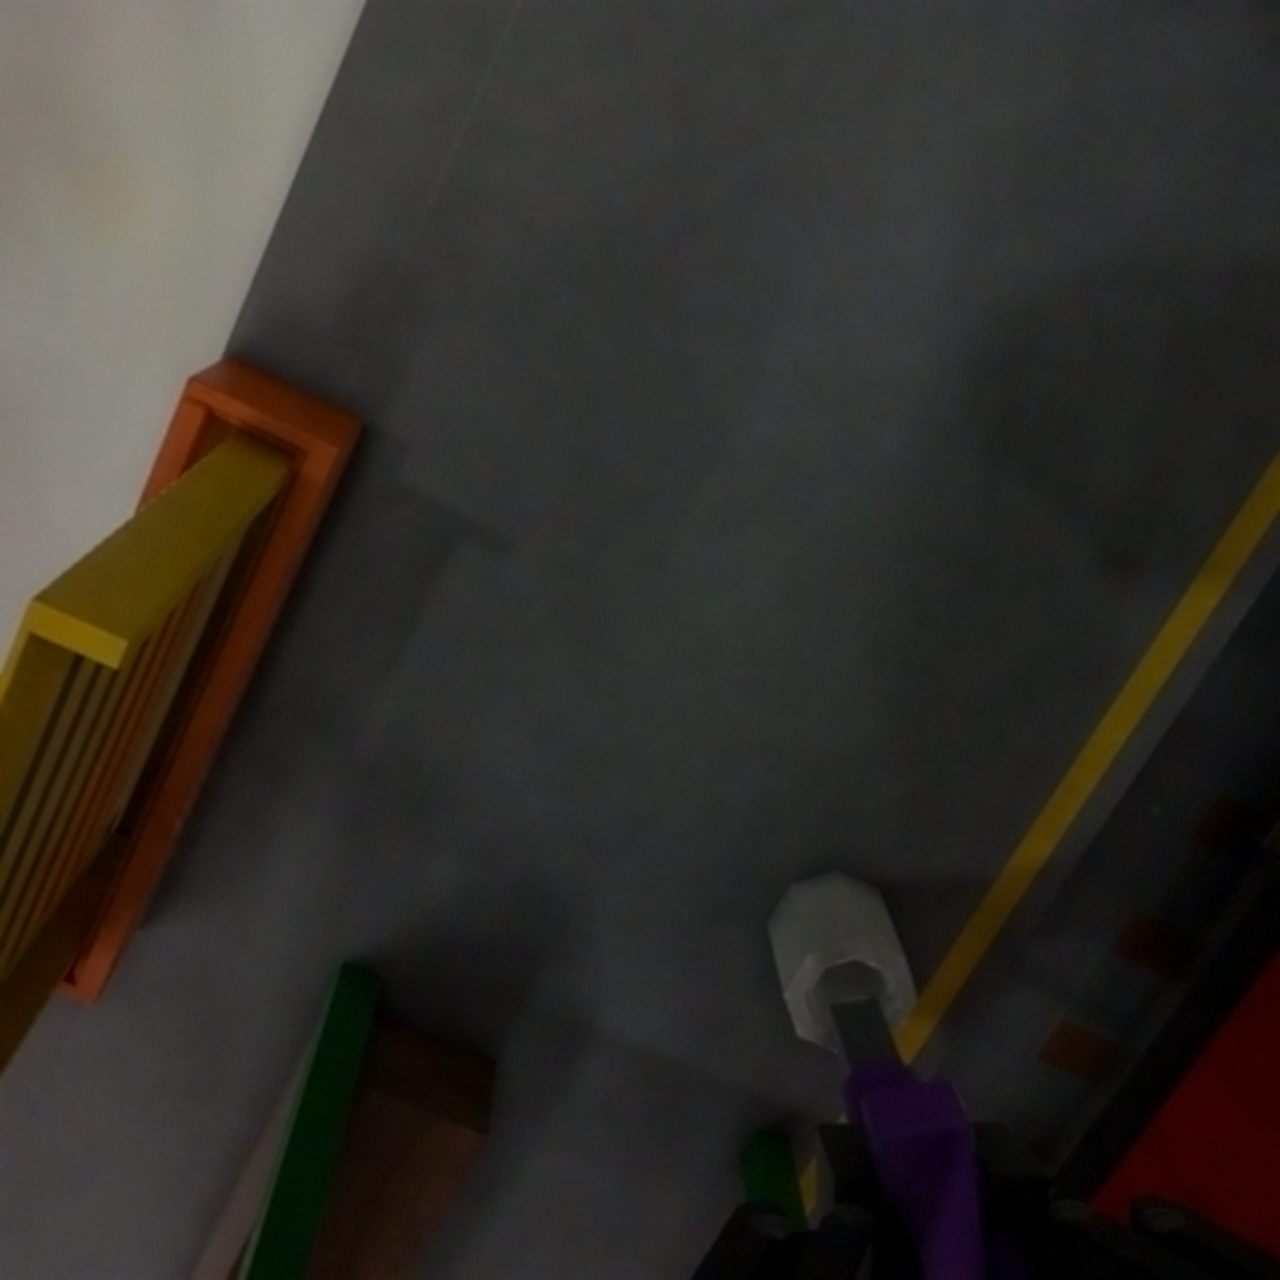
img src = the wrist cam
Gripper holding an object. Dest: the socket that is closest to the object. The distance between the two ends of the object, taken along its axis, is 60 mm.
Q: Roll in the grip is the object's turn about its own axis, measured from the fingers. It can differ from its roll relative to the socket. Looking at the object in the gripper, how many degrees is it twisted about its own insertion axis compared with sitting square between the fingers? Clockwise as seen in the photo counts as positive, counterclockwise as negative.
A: -10°
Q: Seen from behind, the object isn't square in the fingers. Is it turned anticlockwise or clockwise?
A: anticlockwise
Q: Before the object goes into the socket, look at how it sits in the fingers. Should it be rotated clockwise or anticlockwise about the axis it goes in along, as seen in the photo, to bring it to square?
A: It should be rotated clockwise.
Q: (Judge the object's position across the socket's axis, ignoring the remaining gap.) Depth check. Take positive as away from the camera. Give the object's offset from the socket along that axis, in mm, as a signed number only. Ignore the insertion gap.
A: -4.7
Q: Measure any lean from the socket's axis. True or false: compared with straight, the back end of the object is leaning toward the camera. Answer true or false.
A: true
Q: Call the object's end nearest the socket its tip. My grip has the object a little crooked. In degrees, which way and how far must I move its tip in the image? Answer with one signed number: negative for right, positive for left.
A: -2°
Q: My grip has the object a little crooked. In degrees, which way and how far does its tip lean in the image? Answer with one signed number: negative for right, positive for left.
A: 2°
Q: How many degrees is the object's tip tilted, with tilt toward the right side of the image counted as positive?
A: -2°
